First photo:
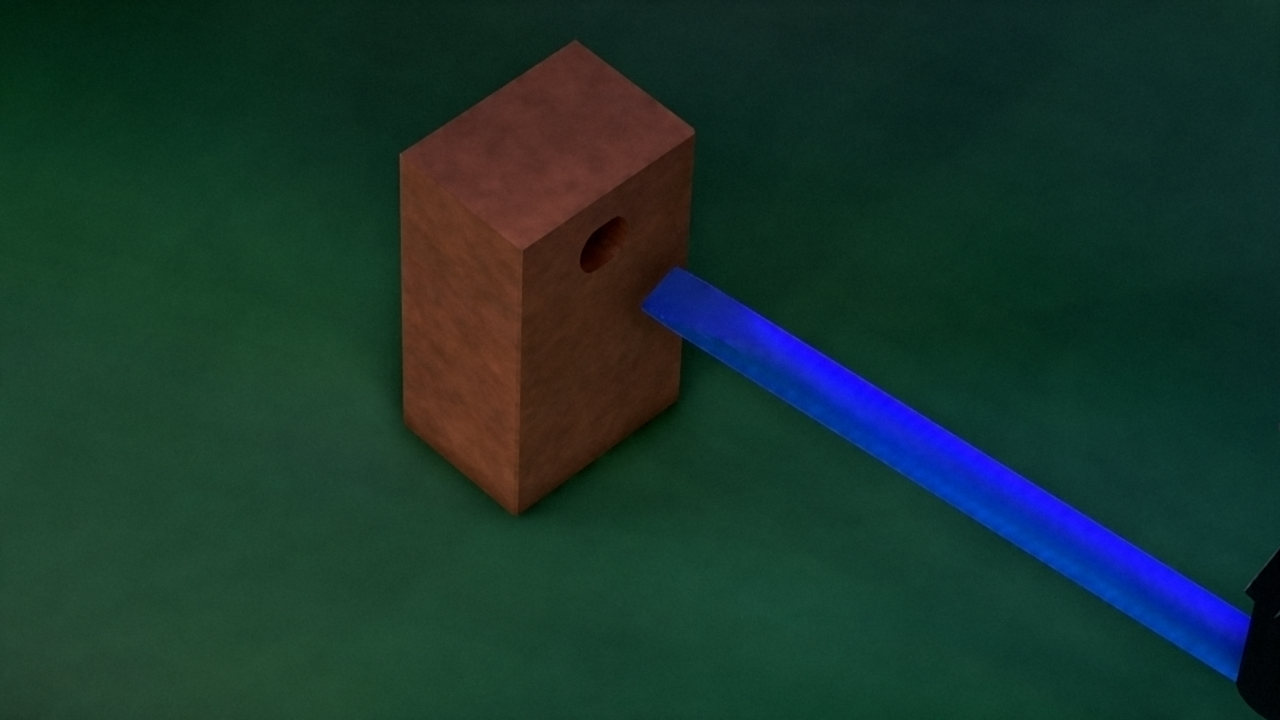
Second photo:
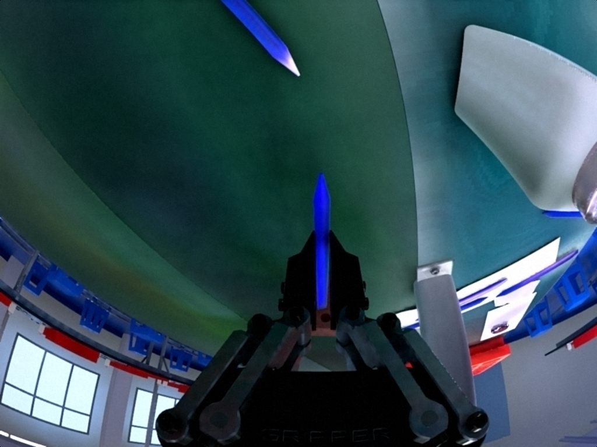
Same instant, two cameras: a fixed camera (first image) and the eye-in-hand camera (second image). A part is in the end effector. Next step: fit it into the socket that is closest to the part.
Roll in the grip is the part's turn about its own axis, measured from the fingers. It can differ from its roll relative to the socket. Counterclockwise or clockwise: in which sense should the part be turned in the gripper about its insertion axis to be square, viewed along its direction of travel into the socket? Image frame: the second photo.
Clockwise
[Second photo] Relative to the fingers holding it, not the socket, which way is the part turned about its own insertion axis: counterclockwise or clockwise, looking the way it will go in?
Counterclockwise
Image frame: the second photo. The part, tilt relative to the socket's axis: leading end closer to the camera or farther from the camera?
farther
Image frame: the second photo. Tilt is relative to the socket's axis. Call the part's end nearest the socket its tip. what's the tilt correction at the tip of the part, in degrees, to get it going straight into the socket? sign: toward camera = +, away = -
+2°
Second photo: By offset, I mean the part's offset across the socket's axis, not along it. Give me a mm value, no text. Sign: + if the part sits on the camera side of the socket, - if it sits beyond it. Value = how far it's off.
-5
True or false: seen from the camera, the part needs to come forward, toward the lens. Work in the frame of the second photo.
True
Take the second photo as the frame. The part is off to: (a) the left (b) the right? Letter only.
a
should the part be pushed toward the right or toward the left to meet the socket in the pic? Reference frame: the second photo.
toward the right
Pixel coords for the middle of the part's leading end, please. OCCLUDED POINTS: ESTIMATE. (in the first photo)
x=657, y=286
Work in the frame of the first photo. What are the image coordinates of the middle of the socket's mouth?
x=604, y=244
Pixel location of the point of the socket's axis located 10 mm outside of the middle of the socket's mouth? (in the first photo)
x=653, y=283
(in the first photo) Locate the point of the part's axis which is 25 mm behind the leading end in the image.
x=796, y=372
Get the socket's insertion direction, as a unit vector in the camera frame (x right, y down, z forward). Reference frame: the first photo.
[-0.70, -0.55, 0.45]
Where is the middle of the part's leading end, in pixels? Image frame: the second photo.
x=322, y=308
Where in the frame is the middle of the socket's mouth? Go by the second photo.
x=325, y=317
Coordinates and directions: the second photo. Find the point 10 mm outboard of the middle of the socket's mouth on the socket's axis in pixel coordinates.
x=327, y=313
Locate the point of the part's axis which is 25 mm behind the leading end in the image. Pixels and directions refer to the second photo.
x=322, y=297
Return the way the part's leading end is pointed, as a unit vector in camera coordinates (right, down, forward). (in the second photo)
[0.08, 0.66, 0.75]
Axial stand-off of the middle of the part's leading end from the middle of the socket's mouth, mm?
7 mm
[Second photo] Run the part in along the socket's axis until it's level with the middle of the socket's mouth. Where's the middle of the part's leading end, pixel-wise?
x=321, y=311
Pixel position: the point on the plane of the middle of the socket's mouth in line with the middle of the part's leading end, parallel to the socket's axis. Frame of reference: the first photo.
x=623, y=260
